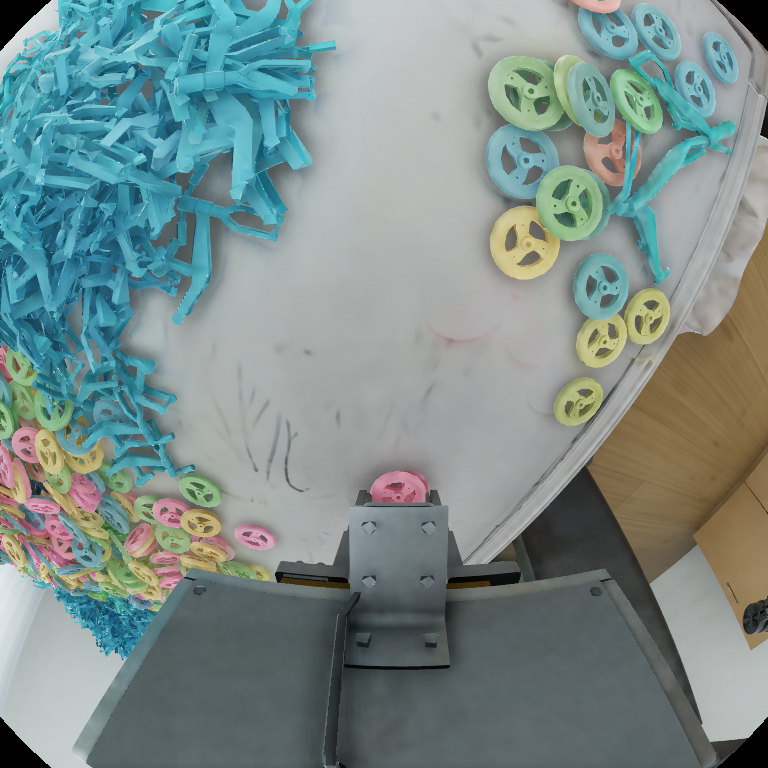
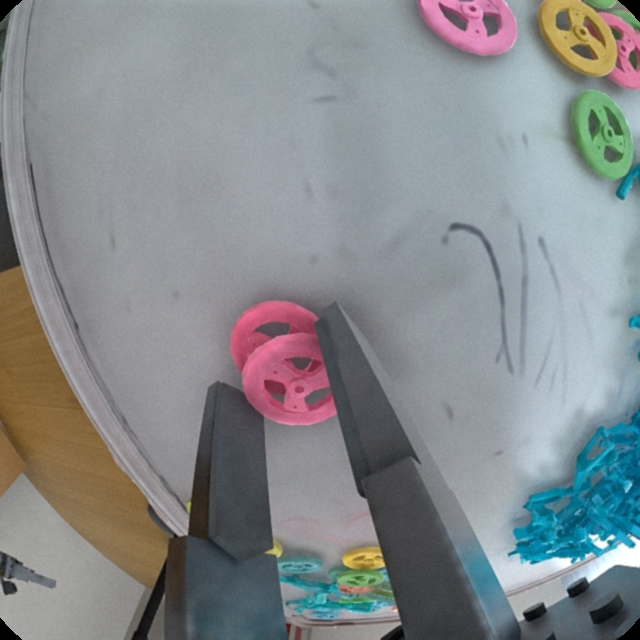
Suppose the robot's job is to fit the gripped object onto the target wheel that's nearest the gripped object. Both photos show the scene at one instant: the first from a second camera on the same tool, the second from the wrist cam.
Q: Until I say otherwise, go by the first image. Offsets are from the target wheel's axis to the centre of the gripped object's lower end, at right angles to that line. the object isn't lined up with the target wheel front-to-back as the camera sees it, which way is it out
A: forward, toward the camera

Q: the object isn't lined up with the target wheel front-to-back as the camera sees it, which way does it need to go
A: back, away from the camera

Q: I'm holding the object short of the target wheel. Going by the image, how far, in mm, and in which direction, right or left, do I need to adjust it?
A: 2.4 mm, right

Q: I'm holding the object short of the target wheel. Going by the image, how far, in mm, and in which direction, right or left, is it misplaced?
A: 2.4 mm, left

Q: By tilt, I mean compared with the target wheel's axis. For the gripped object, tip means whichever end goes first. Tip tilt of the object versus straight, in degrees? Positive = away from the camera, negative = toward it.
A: +11°

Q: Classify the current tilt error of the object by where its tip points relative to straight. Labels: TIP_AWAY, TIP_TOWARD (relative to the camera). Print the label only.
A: TIP_AWAY

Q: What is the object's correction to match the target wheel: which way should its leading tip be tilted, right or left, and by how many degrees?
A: Left, 3 degrees

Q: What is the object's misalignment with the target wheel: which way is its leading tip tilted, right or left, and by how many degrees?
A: Right, 3 degrees
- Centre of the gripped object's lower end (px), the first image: (398, 491)
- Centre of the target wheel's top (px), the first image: (402, 492)
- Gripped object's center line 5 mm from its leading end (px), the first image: (398, 497)
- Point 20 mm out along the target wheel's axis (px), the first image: (405, 520)
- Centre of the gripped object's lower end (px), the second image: (298, 377)
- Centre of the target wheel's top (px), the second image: (278, 355)
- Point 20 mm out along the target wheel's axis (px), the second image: (261, 396)
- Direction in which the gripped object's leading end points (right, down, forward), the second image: [-0.08, -0.47, 0.88]
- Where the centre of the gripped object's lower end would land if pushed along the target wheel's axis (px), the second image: (301, 368)
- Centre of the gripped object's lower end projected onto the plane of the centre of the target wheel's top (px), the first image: (397, 485)

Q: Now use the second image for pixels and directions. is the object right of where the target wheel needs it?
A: yes

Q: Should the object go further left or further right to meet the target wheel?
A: left
